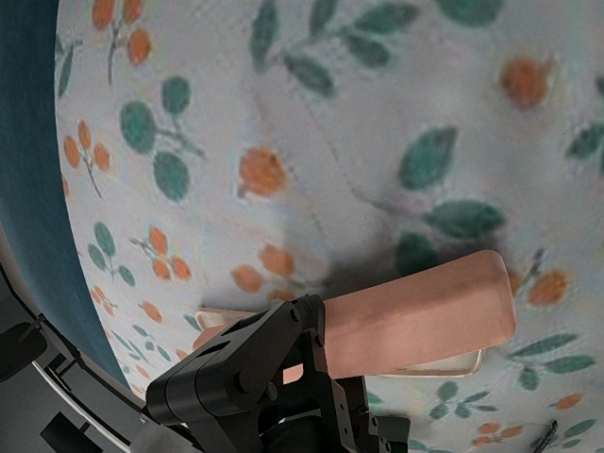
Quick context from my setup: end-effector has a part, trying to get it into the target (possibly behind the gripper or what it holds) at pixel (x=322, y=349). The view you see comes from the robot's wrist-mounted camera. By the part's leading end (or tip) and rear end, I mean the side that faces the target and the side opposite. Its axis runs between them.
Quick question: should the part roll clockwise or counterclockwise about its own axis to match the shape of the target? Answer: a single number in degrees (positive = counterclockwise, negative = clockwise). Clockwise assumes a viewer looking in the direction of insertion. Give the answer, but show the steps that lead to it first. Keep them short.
Across its leading end, its midline runs from (215, 351) to (508, 282)
Matched to the target, that would run from (195, 321) to (508, 328)
So it's rolled about 17° counterclockwise
So: -17

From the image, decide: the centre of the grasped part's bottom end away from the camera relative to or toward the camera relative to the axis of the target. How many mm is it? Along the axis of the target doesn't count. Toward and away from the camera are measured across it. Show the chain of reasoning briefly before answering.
Leading end at (329, 333), target at (322, 349)
Gap along the axis ≈ 8.0 mm
Pushed straight in, it lands at (332, 323)
Its miss has a component of 28.0 px toward the camera
Scale that way ≈ 1.0 px/mm
Offset = 28.0 / 1.0 = 28.0 mm
So: Toward, 28.0 mm

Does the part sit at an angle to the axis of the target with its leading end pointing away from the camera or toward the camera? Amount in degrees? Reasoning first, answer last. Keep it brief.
If it were straight, the part would be seen about 50° from end-on
It's seen about 46° from end-on
Its rear end leans 50 - 46 = 4° toward the camera, so its leading end points away from the camera
So: Away, 4 deg

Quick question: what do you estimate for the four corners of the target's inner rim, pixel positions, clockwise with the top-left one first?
(193, 312), (486, 326), (475, 374), (215, 352)

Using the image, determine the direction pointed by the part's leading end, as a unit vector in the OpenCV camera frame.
[0.32, -0.40, 0.86]

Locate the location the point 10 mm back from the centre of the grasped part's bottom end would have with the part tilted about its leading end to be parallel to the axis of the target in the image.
(324, 346)

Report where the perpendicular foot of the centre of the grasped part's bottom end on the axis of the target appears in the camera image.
(318, 358)
